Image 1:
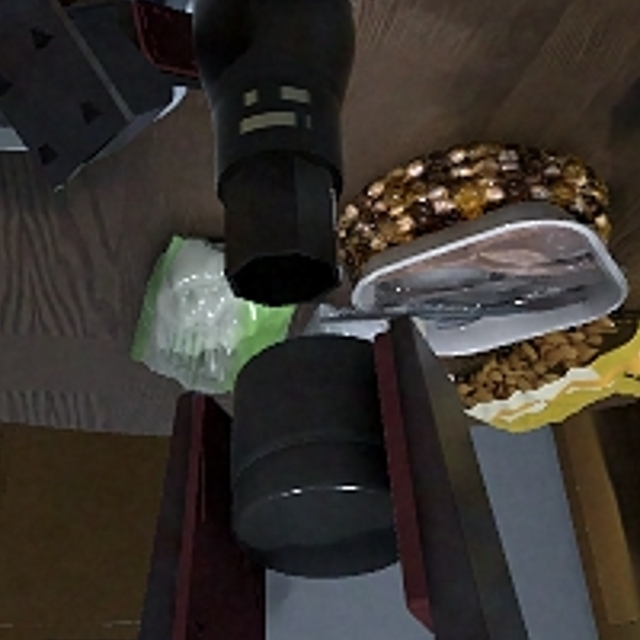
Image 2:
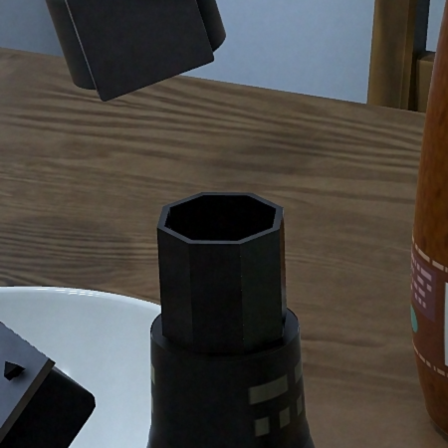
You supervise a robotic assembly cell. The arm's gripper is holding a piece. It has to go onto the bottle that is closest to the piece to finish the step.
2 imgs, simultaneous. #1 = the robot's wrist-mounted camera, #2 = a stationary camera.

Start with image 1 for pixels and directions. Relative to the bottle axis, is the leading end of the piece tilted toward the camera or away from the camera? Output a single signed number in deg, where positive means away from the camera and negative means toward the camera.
15
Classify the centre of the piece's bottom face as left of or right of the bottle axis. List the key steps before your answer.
Leading end at (322, 390), bottle at (284, 280)
Gap along the axis ≈ 30.6 mm
Pushed straight on, it lands at (312, 243)
Its miss has a component of 29.9 px right
Scale that way ≈ 4.85 px/mm
Offset = 29.9 / 4.85 = 6.2 mm
Answer: right
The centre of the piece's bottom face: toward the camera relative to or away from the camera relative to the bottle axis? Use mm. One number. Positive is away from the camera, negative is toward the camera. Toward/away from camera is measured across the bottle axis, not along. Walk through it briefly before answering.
Image 1: leading end at (322, 390), bottle at (284, 280)
Image 2: leading end at (148, 56), bottle at (221, 217)
Let g be the gap along the axis, d the offset away from image 1's camera, and s the offset to the right in image 1
s ≈ 6.2 mm
In image 1 it looks 19.7 mm out along the axis: 0.88 g + 0.48 d - 0.01 s = 19.7
In image 2 it looks -12.9 mm across the axis (right is positive): 0.97 d + 0.23 s = -12.9
Solving: g = 30.5 mm, d = -14.8 mm
Answer: -14.8
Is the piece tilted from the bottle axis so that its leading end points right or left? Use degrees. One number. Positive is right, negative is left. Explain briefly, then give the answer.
Leading end at (322, 390)
20 mm back along its center line: (328, 496)
If it were straight, that would be at (329, 508)
The difference has a component of 1.0 px left
At about 6.25 px/mm, that's 1.0 / 6.25 = 0.2 mm
Its tail end leans asin(0.2 / 20) = 1° that way, so its leading end points right
Answer: 1
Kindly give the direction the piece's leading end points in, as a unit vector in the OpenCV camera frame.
[-0.02, -0.67, 0.74]
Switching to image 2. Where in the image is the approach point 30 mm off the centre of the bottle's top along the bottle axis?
(215, 75)
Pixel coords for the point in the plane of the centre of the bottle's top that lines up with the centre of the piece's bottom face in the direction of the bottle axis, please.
(155, 199)
